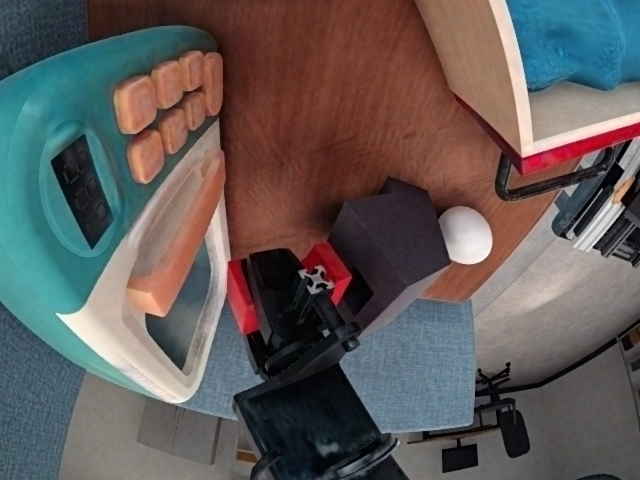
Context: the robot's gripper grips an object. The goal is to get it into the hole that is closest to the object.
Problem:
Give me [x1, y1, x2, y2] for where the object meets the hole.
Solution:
[170, 140, 380, 350]
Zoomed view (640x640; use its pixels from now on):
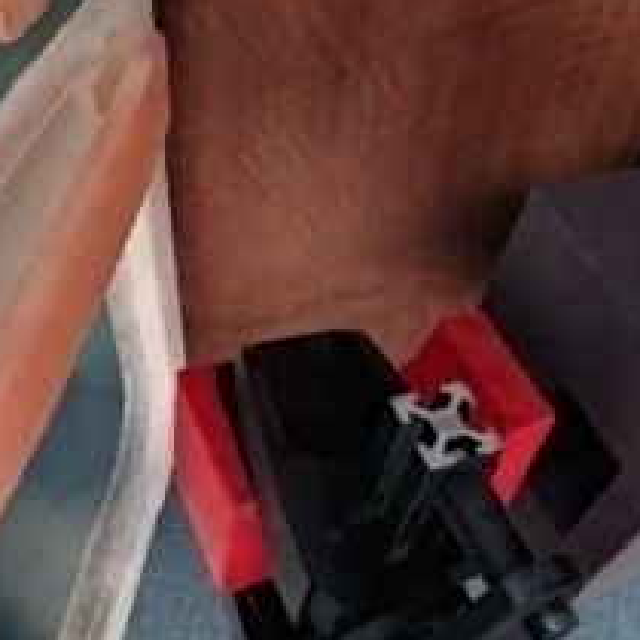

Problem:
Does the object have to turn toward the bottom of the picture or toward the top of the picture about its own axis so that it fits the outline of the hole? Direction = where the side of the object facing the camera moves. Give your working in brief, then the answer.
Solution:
Across its leading end, its midline runs from (461, 359) to (531, 464)
Matched to the hole, that would run from (463, 355) to (529, 468)
So it's rolled about 6° toward the top of the picture
Answer: down

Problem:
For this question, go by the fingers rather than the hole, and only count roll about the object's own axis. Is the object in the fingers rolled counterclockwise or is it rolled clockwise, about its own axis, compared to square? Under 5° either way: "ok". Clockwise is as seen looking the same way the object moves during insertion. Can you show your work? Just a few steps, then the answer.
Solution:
Across its leading end, its midline runs from (461, 359) to (531, 464)
Square in the fingers, that would run from (462, 358) to (531, 465)
So it's rolled about 2° counterclockwise
Answer: ok

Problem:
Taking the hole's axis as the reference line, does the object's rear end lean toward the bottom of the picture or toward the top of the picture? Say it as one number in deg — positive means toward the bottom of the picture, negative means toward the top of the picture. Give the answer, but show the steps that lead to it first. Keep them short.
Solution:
Leading end at (495, 410)
50 mm back along its center line: (251, 473)
If it were straight, that would be at (254, 489)
The difference has a component of 15.3 px toward the top of the picture
At about 5.92 px/mm, that's 15.3 / 5.92 = 2.6 mm
Its rear end leans asin(2.6 / 50) = 3° that way, so its leading end points toward the bottom of the picture
Answer: -3

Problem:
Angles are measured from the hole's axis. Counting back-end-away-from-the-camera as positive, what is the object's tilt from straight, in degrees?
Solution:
-2 degrees

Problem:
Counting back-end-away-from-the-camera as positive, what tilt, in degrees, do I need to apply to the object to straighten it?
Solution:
2 degrees

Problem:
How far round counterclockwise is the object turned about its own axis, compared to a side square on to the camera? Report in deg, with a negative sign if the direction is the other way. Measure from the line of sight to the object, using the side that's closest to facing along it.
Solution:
32
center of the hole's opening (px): (553, 449)
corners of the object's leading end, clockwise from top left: (481, 308), (559, 415), (507, 506), (443, 405)
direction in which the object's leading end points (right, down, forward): [0.84, -0.16, 0.52]
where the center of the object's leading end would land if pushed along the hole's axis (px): (538, 395)
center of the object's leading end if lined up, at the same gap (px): (511, 465)
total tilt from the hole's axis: 4°
